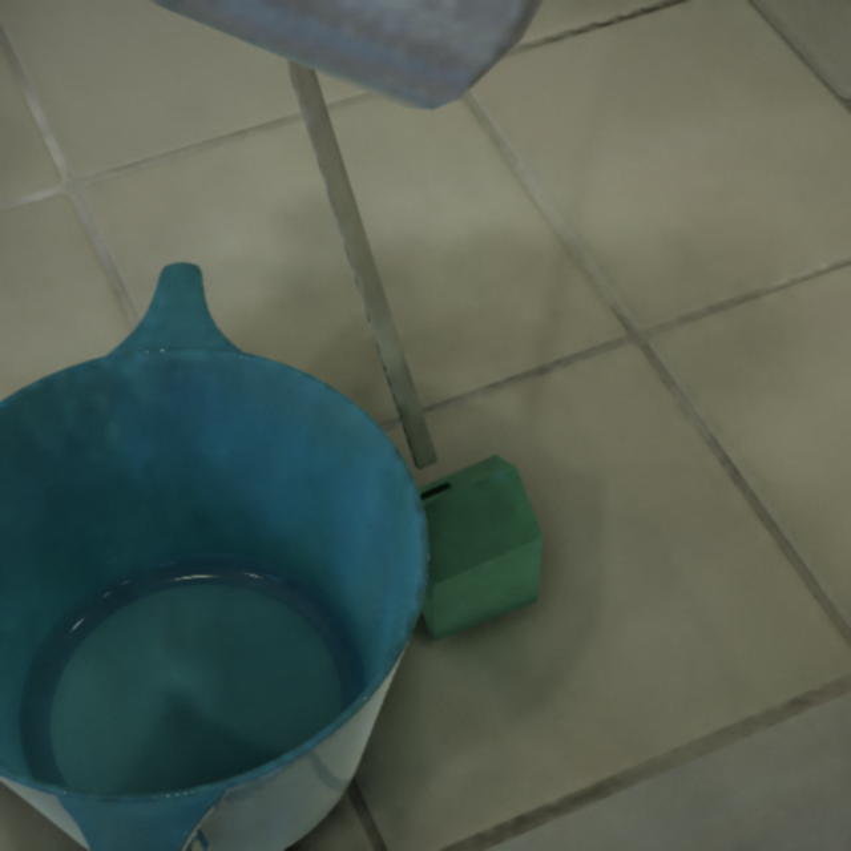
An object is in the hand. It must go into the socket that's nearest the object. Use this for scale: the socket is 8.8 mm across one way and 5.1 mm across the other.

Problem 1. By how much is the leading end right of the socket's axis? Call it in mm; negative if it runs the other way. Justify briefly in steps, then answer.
Leading end at (427, 465), socket at (432, 492)
Gap along the axis ≈ 5.4 mm
Pushed straight in, it lands at (436, 488)
Its miss has a component of 5.7 px right
Scale that way ≈ 4.78 px/mm
Offset = 5.7 / 4.78 = 1.2 mm
Answer: 1.2
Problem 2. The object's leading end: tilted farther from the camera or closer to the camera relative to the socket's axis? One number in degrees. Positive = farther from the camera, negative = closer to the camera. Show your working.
If it were straight, the object would be seen about 76° from end-on
It's seen about 68° from end-on
Its tail end leans 76 - 68 = 8° closer to the camera, so its leading end points farther from the camera
Answer: 8
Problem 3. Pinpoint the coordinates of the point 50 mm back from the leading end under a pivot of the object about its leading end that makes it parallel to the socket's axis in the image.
(340, 241)
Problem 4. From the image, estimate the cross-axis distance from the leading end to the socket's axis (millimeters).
1.8 mm
